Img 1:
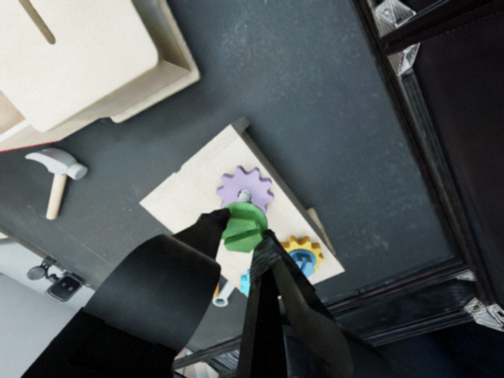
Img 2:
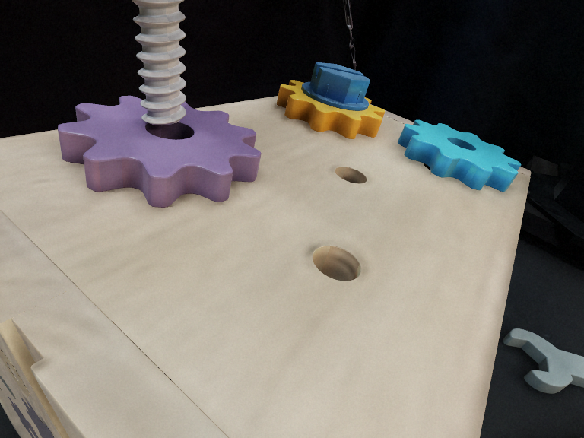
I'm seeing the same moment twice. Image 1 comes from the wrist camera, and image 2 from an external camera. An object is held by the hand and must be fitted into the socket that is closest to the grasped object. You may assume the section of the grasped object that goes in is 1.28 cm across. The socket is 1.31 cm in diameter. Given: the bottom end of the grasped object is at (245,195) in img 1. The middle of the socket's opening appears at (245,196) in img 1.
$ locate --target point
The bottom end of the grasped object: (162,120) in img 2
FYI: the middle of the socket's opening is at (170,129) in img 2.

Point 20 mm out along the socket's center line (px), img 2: (173,55)

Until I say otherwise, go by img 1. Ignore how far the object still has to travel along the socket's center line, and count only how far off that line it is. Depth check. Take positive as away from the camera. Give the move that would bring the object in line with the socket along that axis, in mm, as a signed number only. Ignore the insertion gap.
+2.3

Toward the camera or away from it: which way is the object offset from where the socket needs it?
Toward
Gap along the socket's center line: 2.0 mm
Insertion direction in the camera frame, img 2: [-0.23, 0.80, 0.56]

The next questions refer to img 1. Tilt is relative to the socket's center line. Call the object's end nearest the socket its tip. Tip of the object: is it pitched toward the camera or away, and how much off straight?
Away, 3.9°

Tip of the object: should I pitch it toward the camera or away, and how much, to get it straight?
Toward, 3.9°
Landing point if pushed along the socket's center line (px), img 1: (246,194)
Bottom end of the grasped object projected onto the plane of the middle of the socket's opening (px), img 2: (162,126)
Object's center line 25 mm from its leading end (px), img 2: (157,20)
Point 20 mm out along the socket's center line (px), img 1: (242,207)
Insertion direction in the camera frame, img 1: [0.06, -0.43, 0.90]
